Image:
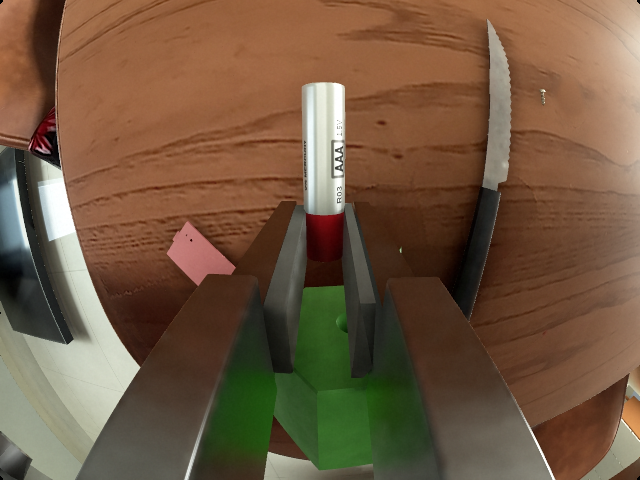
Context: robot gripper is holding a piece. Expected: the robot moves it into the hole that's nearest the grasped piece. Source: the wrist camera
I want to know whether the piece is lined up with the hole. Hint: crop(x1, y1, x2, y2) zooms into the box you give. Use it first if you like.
crop(200, 140, 460, 400)
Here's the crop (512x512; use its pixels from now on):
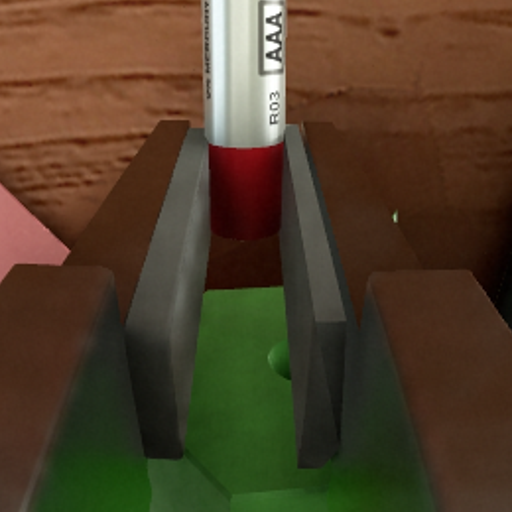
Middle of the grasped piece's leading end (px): (244, 233)
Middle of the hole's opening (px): (316, 358)
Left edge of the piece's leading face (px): (207, 232)
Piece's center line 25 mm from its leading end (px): (244, 47)
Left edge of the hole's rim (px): (268, 357)
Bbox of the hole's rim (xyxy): [268, 334, 363, 385]
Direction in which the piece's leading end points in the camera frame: [0.01, 0.94, 0.35]
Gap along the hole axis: 16 mm
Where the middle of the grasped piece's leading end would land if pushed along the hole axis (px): (245, 334)

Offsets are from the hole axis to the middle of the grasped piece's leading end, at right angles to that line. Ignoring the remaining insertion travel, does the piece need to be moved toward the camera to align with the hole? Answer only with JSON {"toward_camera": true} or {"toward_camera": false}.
{"toward_camera": true}

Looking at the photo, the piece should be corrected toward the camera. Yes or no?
Yes

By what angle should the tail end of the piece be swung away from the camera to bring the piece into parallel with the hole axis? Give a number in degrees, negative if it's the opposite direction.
5

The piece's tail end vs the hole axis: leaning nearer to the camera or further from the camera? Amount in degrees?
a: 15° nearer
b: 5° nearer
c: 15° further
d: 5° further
b

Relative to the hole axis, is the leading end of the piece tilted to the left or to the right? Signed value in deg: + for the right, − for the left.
0
